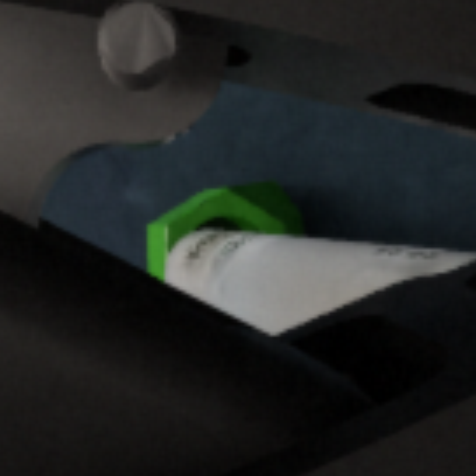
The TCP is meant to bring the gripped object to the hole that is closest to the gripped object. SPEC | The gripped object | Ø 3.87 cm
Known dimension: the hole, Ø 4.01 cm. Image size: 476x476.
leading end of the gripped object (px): (207, 274)
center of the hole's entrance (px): (227, 261)
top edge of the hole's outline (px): (236, 215)
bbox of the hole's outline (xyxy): [182, 214, 270, 307]
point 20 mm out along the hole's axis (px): (242, 263)
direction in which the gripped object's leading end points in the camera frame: [-0.28, -0.07, 0.96]
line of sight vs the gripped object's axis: 17°
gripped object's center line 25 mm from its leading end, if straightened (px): (225, 278)
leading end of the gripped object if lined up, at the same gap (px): (228, 261)
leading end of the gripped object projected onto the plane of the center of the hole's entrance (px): (207, 274)
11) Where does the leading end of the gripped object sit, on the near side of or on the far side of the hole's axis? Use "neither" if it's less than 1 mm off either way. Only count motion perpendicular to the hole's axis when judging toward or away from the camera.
near side
